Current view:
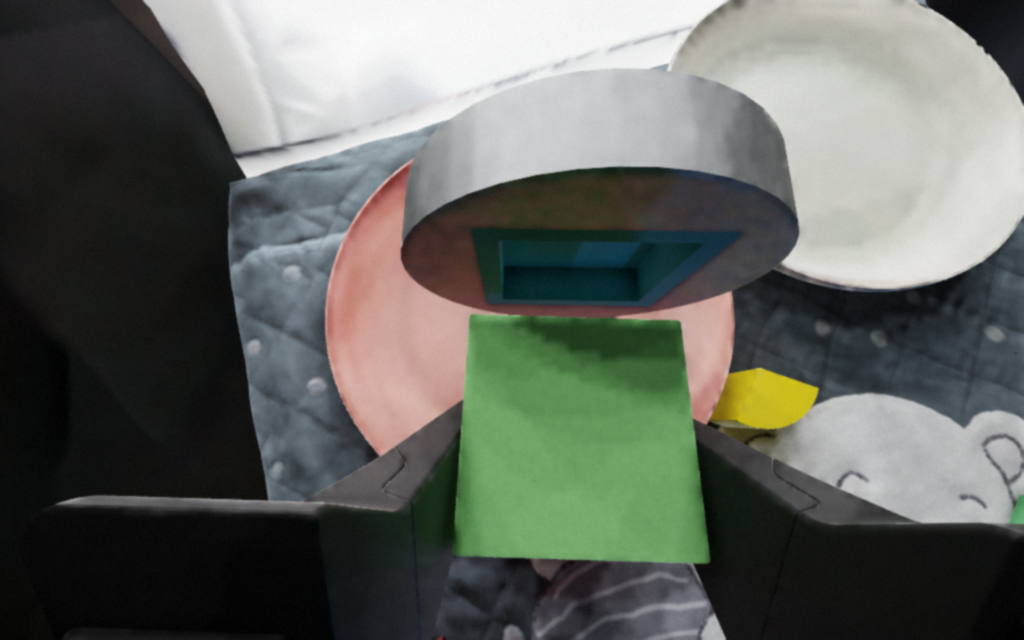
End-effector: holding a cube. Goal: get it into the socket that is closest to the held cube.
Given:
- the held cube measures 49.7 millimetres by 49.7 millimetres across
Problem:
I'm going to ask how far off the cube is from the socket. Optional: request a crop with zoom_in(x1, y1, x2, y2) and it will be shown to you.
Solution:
zoom_in(250, 120, 760, 630)
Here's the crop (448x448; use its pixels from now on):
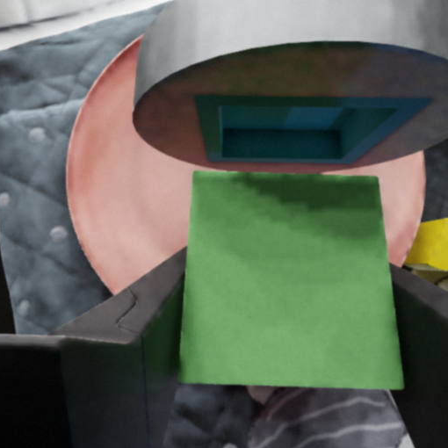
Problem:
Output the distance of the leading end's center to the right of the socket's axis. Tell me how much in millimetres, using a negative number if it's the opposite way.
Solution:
-7
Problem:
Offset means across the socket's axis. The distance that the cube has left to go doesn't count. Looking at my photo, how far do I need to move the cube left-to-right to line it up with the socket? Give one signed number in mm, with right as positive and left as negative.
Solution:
+7 mm
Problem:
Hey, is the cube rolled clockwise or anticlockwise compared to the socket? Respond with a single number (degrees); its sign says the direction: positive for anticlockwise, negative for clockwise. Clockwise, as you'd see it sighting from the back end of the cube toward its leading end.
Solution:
0
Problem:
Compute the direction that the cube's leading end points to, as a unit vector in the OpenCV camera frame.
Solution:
[0.03, -0.94, 0.34]
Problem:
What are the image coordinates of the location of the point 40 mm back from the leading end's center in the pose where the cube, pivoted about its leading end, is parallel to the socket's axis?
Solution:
(275, 326)
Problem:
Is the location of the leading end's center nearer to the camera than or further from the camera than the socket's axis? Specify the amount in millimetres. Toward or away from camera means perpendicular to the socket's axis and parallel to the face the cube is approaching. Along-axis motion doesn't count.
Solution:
nearer, 2 mm
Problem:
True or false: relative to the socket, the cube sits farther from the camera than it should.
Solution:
False
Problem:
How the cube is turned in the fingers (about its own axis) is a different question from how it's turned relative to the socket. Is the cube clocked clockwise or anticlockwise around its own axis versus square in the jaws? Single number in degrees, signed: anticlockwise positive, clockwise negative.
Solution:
-1
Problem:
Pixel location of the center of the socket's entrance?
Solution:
(292, 138)
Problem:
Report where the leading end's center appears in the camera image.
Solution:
(273, 197)
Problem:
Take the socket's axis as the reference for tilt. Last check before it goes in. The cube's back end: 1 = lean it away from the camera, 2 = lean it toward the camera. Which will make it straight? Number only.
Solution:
1
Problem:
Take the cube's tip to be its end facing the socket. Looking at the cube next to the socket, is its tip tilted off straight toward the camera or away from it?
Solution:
Its tip is tilted off away from the camera.
